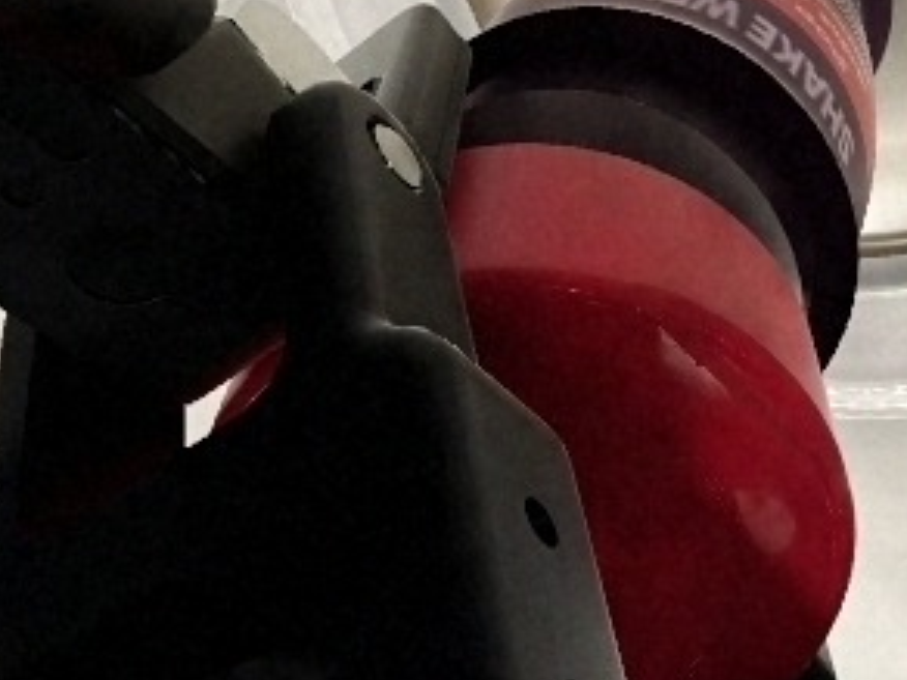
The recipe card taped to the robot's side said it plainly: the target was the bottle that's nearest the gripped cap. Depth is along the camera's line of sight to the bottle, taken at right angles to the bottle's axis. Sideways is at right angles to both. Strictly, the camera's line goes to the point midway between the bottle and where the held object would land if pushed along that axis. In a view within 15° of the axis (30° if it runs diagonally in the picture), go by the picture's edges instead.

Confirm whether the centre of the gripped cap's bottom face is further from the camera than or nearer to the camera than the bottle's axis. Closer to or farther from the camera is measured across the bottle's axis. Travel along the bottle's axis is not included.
Further

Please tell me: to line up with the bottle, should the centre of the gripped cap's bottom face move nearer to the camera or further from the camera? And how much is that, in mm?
Nearer, 4 mm

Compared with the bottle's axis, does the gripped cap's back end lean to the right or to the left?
Right

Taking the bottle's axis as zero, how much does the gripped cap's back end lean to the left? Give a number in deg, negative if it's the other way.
-13
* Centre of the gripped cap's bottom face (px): [533, 406]
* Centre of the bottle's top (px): [578, 305]
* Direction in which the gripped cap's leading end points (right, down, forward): [0.01, -0.52, 0.85]
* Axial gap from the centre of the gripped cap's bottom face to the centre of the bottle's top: 13 mm
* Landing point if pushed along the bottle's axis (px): [569, 338]
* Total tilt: 14°
